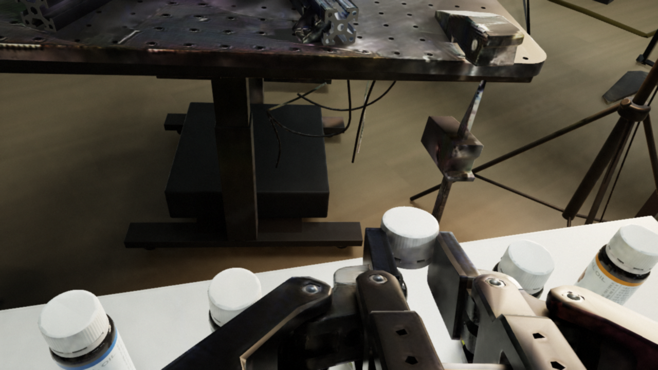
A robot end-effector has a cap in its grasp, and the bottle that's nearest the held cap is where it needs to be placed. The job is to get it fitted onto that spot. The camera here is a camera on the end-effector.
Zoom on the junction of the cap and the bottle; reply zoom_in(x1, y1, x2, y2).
zoom_in(280, 190, 460, 370)
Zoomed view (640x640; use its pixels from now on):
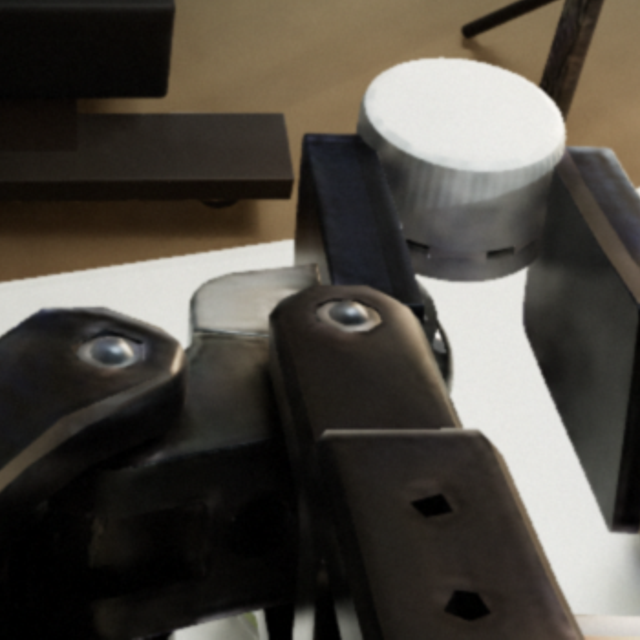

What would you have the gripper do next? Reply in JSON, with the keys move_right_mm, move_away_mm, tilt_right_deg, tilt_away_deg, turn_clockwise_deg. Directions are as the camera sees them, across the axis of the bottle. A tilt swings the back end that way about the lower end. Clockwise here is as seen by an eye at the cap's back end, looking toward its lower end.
{"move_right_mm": -5.0, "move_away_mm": 8.8, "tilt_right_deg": 5, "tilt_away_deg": -11, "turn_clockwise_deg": 0}

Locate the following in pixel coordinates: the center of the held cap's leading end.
[445, 217]

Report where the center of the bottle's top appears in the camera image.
[373, 311]

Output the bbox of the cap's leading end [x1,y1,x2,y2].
[345, 157, 546, 283]

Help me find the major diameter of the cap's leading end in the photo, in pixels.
204 px

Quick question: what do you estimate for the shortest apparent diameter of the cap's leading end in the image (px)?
121 px

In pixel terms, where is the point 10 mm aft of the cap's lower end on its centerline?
[458, 140]

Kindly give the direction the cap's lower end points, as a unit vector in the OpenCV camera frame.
[-0.05, 0.86, 0.50]

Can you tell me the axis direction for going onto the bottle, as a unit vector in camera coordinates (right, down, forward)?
[-0.07, 0.74, 0.67]

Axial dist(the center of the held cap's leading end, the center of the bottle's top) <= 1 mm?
no

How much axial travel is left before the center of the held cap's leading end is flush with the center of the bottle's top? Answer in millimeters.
30.6 mm

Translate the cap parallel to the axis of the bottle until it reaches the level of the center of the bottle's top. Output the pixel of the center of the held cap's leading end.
[398, 381]
